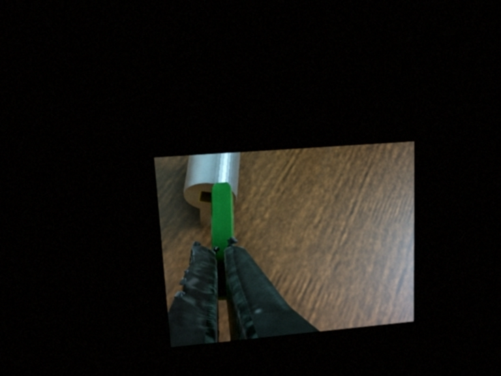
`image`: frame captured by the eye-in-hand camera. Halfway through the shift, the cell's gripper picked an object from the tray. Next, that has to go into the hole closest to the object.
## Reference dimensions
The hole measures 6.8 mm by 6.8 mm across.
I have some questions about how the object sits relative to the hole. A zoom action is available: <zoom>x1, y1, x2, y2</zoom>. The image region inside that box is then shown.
<zoom>140, 110, 310, 280</zoom>
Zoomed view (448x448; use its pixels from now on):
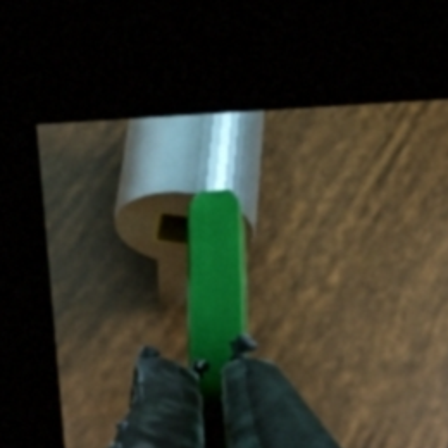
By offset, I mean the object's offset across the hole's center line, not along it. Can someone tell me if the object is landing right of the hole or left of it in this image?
It's landing right of it.
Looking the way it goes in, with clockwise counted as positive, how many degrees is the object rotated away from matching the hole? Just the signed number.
-14
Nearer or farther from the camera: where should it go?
farther
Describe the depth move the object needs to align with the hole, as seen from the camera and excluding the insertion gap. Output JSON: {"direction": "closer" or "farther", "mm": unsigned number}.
{"direction": "farther", "mm": 13.6}
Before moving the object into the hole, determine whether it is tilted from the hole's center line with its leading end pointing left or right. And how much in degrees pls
Left, 6 degrees
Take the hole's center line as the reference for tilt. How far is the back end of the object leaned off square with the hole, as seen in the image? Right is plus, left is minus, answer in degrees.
6°
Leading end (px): [216, 197]
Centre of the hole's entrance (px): [184, 230]
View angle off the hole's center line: 59 degrees
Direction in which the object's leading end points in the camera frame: [-0.05, -0.84, 0.53]
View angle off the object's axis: 57 degrees
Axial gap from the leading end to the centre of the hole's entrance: 3.3 mm
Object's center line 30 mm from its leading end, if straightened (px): [192, 438]
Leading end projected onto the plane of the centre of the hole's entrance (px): [218, 174]
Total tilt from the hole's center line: 6 degrees
